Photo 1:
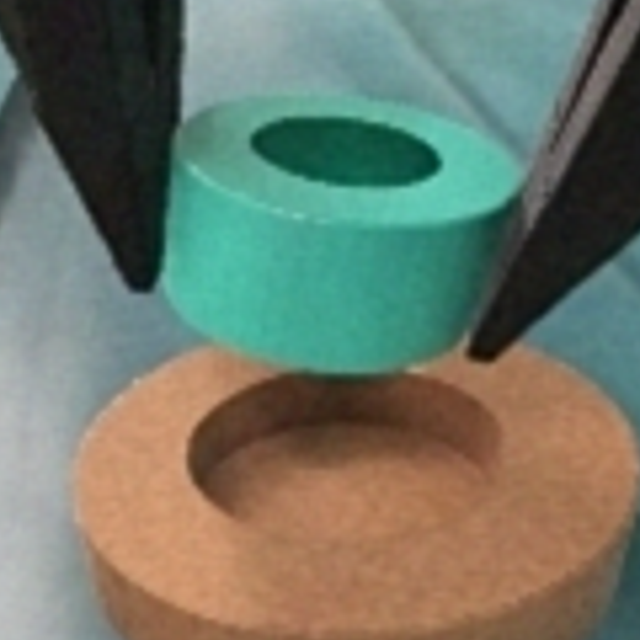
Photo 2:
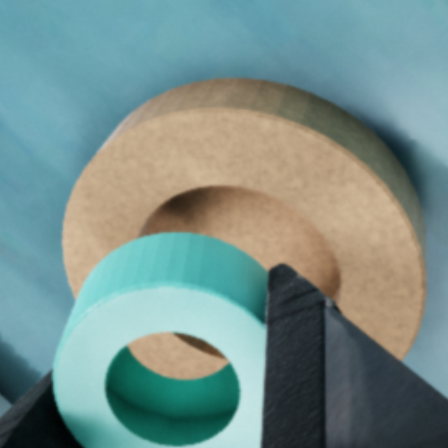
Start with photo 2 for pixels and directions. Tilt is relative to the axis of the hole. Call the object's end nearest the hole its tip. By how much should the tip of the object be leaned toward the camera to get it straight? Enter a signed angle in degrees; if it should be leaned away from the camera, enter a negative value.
8°
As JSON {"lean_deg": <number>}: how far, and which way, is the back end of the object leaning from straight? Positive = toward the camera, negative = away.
{"lean_deg": 8}
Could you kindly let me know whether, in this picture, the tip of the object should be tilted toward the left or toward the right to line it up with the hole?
The tip should be tilted toward the right.
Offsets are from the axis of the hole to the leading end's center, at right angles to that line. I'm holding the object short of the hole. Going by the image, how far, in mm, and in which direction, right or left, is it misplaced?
6.4 mm, left
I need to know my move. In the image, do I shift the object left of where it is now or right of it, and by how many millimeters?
Right of it, 6.4 mm
